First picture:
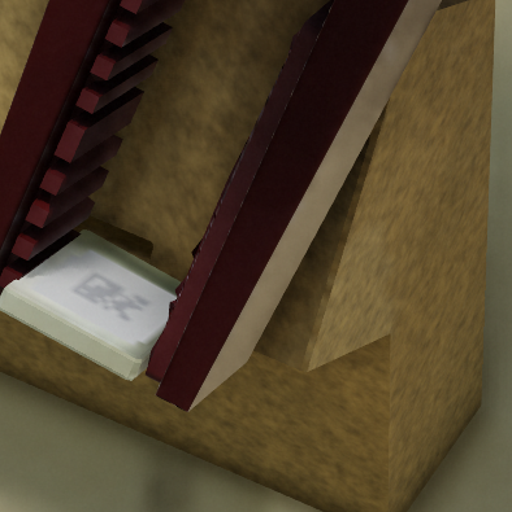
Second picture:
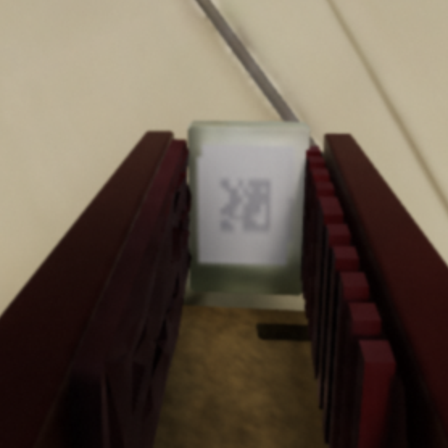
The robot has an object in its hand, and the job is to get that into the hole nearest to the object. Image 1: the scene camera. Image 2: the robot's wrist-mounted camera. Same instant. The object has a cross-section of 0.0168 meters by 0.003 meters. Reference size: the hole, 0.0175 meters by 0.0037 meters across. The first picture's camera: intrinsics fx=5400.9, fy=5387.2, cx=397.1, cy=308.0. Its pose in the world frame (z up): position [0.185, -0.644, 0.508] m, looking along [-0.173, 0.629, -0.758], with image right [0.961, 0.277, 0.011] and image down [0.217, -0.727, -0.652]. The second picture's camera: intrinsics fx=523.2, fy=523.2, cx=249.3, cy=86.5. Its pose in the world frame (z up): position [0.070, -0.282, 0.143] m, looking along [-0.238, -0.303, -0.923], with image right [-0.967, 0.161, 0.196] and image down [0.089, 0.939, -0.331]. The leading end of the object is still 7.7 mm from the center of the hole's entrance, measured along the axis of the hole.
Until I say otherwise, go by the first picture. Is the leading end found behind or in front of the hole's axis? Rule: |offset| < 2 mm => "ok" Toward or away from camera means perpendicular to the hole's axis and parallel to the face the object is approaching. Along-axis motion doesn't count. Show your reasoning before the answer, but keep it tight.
The first picture: leading end at [145, 273], hole at [82, 229]
The second picture: leading end at [246, 289], hole at [311, 333]
Let g be the gap along the axis, d the offset away from the first picture's camera, and s the offset downward in the first picture
s ≈ 7.1 mm
In the first picture it looks -4.7 mm out along the axis: 0.47 g + 0.88 d - 0.01 s = -4.7
In the second picture it looks 3.1 mm out along the axis: 0.8 g + 0.54 d + 0.28 s = 3.1
Solving: g = 7.7 mm, d = -9.4 mm
So: in front

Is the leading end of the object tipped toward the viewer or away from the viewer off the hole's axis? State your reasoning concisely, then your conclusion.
Leading end at [145, 273]
20 mm back along its center line: [84, 320]
If it were straight, that would be at [64, 305]
The difference has a component of 12.9 px toward the viewer
At about 8.29 px/mm, that's 12.9 / 8.29 = 1.6 mm
Its rear end leans asin(1.6 / 20) = 5° that way, so its leading end points away from the viewer
So: away

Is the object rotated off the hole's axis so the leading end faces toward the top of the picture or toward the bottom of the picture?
up

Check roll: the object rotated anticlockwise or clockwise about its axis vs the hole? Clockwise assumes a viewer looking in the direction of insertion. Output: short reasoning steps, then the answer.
Across its leading end, its midline runs from [79, 237] to [211, 310]
Matched to the hole, that would run from [75, 247] to [215, 299]
So it's rolled about 9° clockwise
So: clockwise
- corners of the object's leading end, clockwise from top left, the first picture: [84, 226], [216, 298], [205, 321], [74, 248]
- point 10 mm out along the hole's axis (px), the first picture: [42, 244]
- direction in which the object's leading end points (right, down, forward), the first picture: [0.28, -0.25, 0.93]
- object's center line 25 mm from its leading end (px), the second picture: [249, 128]
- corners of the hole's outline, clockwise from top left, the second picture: [255, 322], [360, 327], [367, 343], [258, 339]
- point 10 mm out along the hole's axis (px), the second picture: [323, 277]
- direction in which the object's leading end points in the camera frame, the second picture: [-0.02, 0.97, 0.22]
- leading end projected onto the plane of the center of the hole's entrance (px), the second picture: [238, 333]
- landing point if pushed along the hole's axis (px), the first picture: [174, 261]
